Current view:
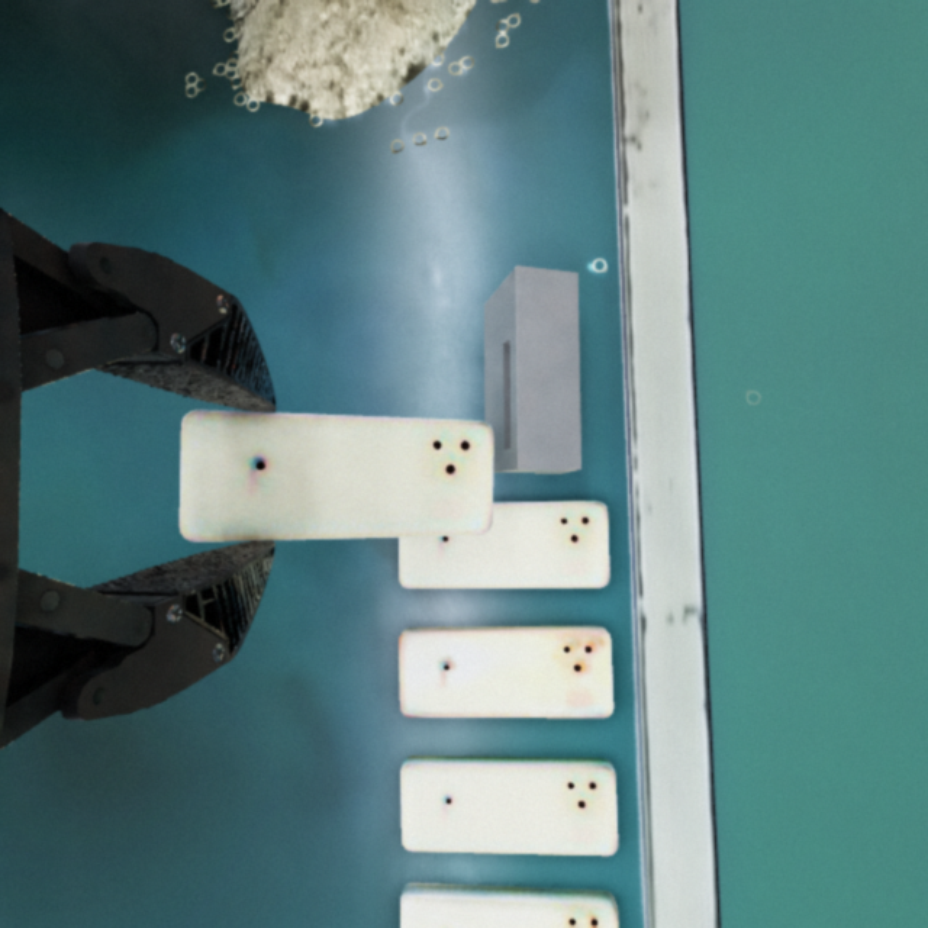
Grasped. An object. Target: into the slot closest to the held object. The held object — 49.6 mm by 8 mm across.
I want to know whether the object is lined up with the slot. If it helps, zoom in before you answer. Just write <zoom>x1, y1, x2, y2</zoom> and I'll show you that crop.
<zoom>130, 290, 590, 750</zoom>
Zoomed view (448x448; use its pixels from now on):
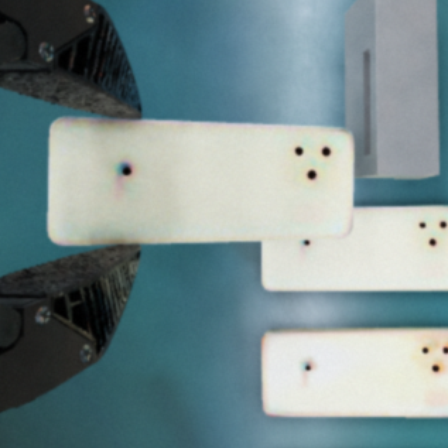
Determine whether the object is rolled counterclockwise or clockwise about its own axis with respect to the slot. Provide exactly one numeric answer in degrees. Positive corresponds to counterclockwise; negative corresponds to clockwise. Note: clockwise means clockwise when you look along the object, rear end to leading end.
-2
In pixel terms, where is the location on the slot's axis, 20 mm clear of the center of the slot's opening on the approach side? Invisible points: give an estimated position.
[326, 100]
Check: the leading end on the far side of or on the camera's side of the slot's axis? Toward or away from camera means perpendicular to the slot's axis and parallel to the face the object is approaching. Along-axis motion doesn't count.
camera's side
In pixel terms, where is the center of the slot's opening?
[367, 102]
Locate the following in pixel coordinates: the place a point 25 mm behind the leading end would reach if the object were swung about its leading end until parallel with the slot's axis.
[297, 183]
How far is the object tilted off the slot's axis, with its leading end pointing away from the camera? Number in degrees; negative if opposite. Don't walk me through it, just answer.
0
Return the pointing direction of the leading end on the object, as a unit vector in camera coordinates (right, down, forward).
[0.97, 0.02, 0.26]
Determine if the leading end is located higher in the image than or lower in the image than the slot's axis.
lower
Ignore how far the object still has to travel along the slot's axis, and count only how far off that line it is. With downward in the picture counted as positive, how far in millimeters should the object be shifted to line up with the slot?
-37.6 mm
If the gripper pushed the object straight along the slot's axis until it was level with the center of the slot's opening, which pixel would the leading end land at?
[374, 183]
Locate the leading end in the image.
[351, 183]
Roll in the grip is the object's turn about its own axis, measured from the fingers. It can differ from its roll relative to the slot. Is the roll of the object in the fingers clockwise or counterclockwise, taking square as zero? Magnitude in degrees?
clockwise, 1 degree
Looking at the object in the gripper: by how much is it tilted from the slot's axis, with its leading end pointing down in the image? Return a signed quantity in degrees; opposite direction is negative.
+1
